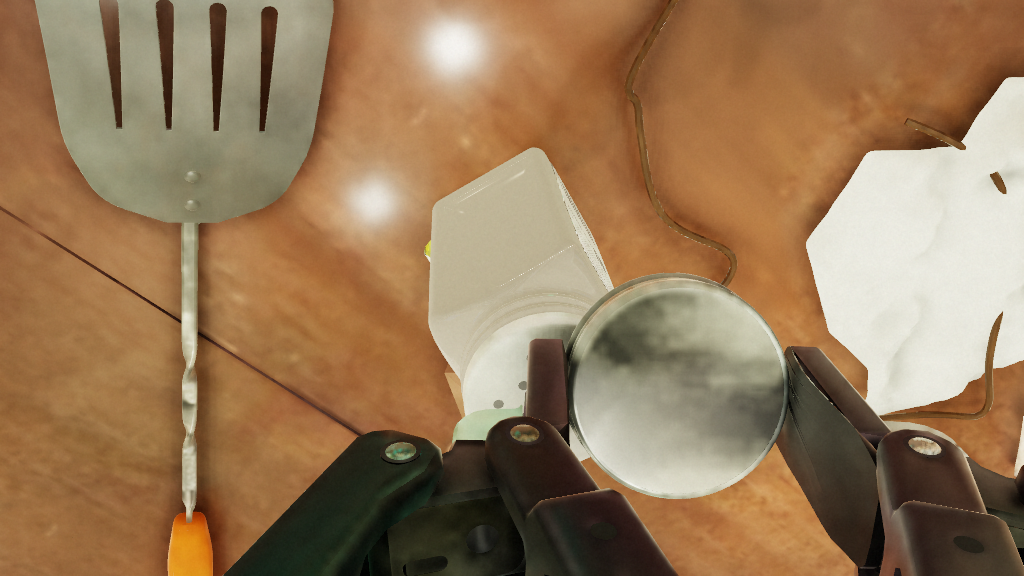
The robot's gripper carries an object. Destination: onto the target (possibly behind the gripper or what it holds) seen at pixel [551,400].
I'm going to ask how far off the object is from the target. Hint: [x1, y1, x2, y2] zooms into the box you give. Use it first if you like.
[400, 6, 970, 576]
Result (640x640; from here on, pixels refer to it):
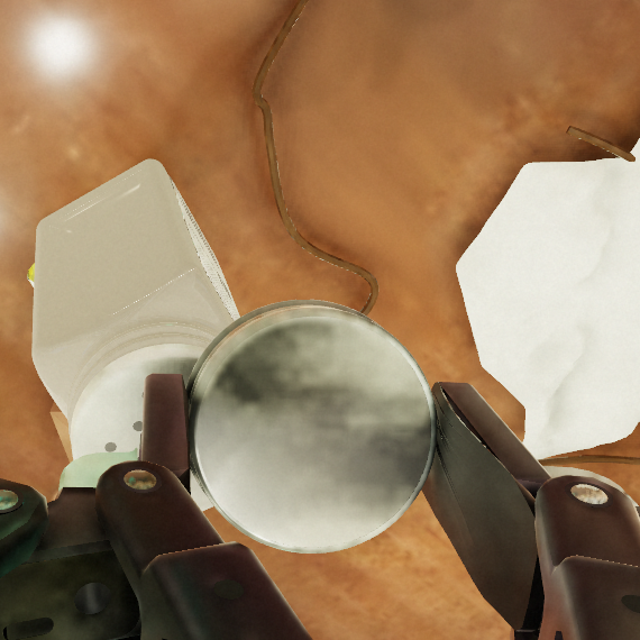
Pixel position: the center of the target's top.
[170, 442]
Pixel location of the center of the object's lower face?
[301, 420]
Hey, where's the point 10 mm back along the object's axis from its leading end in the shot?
[312, 431]
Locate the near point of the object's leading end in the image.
[261, 306]
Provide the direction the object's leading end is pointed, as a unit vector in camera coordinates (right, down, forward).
[0.02, -0.08, 1.00]
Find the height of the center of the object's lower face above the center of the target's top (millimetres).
10.2 mm
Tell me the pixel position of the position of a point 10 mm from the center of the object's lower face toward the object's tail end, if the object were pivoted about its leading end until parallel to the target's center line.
[317, 452]
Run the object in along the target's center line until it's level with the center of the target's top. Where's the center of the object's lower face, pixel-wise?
[288, 391]
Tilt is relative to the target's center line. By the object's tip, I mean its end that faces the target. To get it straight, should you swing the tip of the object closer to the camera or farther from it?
closer
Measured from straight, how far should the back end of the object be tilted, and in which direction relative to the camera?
23°, away from the camera
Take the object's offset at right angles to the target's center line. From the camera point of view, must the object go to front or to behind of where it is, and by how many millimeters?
To behind, 2.6 mm
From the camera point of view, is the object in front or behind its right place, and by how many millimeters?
In front, 2.6 mm
